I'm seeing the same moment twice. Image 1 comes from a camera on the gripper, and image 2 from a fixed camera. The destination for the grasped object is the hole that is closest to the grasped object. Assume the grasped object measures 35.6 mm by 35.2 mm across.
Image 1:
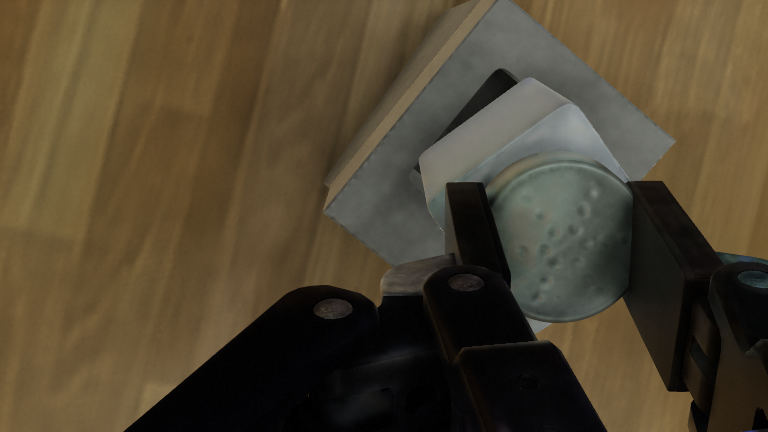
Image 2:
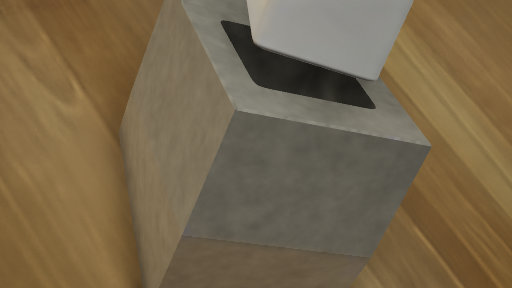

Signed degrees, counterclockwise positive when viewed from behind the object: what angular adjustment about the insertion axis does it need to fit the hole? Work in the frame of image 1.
+14
